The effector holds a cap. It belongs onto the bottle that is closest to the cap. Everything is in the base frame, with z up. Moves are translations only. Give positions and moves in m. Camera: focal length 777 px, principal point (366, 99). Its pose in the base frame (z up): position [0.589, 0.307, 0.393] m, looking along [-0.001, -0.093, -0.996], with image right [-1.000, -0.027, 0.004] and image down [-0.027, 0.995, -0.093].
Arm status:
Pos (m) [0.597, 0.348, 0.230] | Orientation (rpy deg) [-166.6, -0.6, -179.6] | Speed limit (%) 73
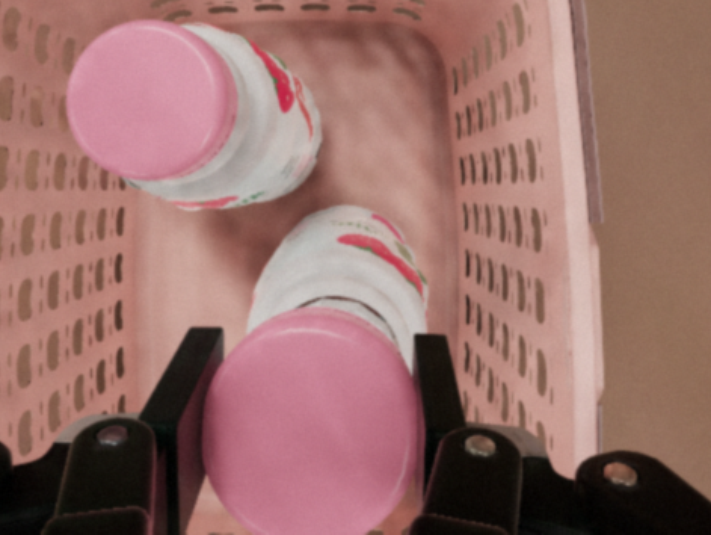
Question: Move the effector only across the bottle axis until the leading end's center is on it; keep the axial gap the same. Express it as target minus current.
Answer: [-0.002, 0.002, 0.000]
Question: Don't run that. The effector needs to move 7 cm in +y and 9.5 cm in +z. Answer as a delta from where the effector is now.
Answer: [0.000, 0.070, 0.095]
